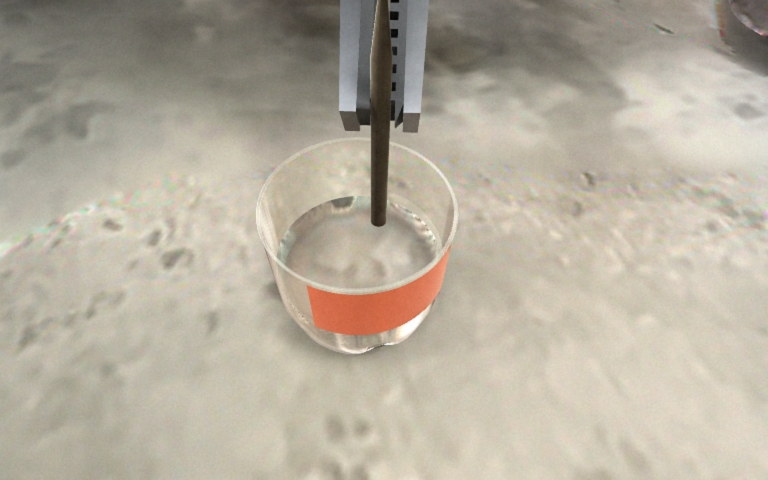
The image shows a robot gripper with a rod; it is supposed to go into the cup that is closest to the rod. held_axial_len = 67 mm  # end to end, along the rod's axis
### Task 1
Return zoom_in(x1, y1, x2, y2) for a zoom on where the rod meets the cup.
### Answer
zoom_in(120, 10, 550, 440)
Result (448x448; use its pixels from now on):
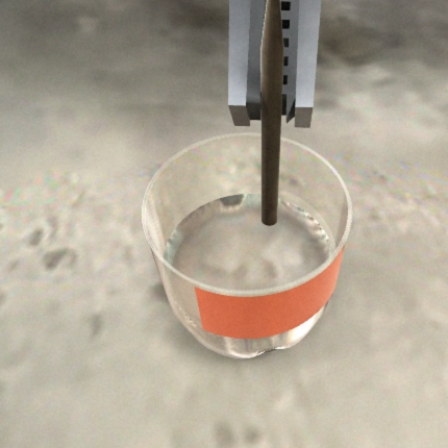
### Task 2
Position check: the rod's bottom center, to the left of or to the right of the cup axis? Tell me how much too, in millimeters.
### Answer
Right, 6.0 mm
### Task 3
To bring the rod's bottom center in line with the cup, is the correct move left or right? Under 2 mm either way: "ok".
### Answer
Left
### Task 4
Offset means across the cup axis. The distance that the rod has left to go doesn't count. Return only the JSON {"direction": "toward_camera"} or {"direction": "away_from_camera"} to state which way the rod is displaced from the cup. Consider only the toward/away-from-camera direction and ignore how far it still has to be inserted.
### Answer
{"direction": "toward_camera"}
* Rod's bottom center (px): [269, 220]
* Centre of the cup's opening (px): [247, 202]
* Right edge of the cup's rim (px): [348, 202]
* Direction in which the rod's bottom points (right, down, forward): [-0.02, 0.60, 0.80]
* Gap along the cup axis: 1.5 mm
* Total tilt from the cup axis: 0.7°
